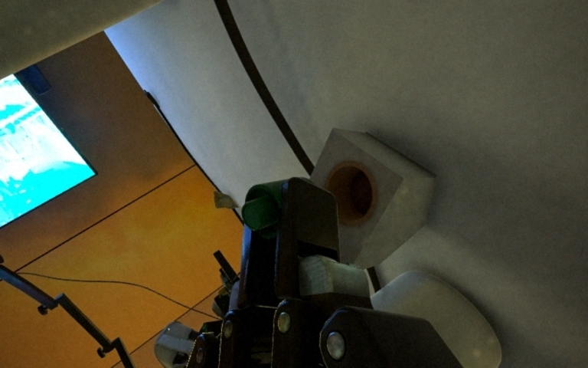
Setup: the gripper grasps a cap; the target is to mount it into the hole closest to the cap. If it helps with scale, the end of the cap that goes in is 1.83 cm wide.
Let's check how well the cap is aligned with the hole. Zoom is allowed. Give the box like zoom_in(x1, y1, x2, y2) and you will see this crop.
zoom_in(210, 90, 400, 280)
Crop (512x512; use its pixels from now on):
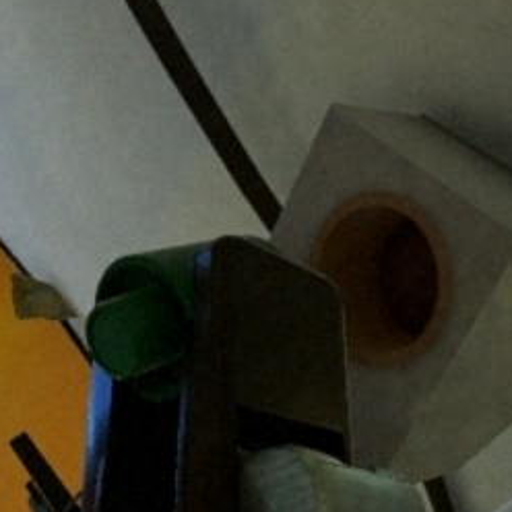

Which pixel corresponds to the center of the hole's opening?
[374, 279]

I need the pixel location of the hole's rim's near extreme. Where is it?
[438, 275]

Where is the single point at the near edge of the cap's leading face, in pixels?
[298, 283]

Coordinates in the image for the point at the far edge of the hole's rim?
[318, 283]

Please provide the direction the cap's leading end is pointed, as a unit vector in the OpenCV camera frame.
[0.66, -0.21, 0.72]

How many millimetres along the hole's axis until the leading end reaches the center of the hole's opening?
22 mm

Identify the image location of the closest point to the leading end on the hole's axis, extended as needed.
[278, 285]

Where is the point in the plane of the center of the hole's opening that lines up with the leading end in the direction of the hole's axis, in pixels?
[351, 281]

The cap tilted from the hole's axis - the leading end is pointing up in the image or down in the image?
up

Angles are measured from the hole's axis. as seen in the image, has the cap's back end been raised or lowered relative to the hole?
it's been lowered.

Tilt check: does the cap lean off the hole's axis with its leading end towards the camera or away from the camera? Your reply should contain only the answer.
away

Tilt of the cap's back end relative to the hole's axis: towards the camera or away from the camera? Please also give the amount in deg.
3 degrees towards

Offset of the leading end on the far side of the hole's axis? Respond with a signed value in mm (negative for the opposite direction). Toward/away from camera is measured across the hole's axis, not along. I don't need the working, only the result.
5

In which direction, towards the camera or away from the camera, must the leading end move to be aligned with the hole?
towards

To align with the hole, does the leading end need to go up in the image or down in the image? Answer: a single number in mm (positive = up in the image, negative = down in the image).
0

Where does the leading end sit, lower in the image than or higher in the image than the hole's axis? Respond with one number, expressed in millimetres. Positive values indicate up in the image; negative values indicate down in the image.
0
